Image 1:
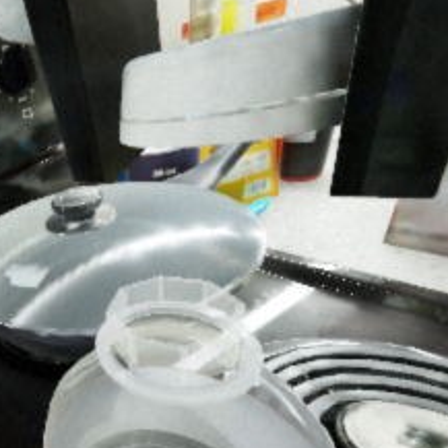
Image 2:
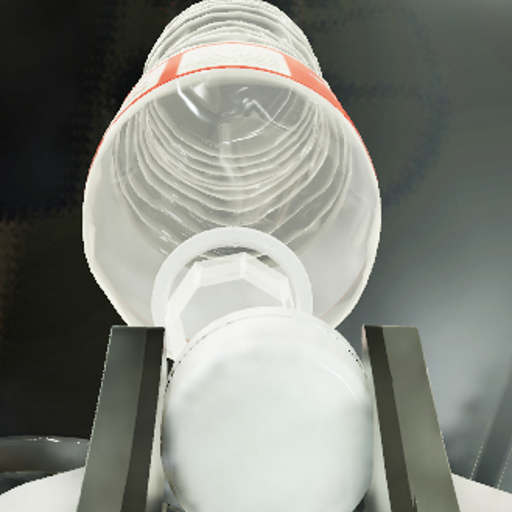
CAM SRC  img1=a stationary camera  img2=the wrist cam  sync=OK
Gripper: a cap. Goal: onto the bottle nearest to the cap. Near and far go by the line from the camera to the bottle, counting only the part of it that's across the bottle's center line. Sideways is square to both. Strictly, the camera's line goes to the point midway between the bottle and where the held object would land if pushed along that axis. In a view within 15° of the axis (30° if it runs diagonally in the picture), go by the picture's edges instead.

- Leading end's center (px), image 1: (228, 126)
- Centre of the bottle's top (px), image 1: (171, 308)
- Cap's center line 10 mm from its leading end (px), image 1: (238, 46)
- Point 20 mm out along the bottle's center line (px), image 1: (171, 214)
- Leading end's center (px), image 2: (266, 406)
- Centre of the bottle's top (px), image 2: (233, 334)
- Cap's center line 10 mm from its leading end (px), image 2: (267, 440)
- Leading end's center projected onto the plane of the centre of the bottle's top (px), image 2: (262, 300)
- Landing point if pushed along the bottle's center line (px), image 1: (215, 298)
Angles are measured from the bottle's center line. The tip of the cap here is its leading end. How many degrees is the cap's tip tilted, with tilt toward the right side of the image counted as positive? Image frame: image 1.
-2°
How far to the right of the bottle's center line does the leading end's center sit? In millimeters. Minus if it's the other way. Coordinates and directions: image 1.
6.9
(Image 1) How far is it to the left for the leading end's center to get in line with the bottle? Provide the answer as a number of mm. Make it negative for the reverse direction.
6.9
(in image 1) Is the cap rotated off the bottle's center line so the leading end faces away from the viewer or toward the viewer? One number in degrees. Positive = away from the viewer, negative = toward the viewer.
-8
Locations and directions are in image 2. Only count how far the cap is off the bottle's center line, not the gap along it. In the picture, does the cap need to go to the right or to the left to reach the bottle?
It needs to go to the left.
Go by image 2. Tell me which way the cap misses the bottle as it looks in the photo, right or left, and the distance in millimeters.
Right, 5.0 millimeters
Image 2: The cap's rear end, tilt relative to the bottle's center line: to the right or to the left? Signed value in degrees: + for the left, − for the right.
1
